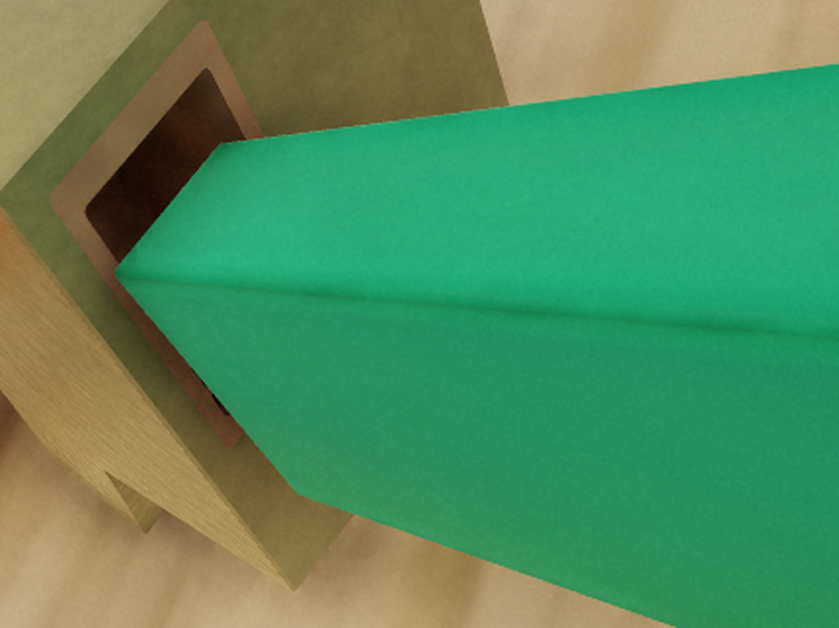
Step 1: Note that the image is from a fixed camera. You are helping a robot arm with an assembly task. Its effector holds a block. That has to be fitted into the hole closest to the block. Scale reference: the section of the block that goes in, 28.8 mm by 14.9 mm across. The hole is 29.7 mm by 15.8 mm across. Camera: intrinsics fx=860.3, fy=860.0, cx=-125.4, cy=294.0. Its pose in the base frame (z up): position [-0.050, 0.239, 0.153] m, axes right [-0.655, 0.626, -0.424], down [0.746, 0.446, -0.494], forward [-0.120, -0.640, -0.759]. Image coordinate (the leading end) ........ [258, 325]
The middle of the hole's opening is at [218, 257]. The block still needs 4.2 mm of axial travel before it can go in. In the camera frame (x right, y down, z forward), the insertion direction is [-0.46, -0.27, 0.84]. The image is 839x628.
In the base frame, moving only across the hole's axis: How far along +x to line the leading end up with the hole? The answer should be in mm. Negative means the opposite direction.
-2.7
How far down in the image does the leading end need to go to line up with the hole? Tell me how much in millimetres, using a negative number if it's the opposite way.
-4.4
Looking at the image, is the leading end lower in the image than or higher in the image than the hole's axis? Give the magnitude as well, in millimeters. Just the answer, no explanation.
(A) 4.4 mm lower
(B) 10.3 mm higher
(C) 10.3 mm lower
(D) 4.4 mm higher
A
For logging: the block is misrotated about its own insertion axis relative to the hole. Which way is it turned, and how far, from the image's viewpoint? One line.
clockwise 2 degrees
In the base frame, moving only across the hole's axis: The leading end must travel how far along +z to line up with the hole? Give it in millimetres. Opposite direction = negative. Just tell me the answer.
4.2
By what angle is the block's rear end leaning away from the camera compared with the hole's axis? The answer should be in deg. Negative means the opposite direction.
-10
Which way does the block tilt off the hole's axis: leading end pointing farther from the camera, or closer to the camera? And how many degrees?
farther, 10°
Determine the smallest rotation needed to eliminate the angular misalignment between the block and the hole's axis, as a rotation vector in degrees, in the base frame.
[-13, 1, -4]
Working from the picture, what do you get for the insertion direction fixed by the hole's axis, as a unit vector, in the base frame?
[0.00, -0.95, -0.31]
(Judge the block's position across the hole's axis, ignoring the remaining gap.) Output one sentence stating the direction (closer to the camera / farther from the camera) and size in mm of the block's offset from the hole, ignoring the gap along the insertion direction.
The block is 2.7 mm farther from the camera.
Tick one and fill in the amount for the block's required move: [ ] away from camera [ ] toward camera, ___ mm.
Toward camera, 2.7 mm
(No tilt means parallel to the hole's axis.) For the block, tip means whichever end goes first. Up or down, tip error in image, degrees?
Down 9°
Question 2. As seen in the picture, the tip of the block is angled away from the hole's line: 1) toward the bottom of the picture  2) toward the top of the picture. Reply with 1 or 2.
1
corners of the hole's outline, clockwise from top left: [207, 65], [326, 295], [227, 418], [81, 210]
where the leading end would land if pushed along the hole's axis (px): [219, 311]
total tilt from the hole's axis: 14°
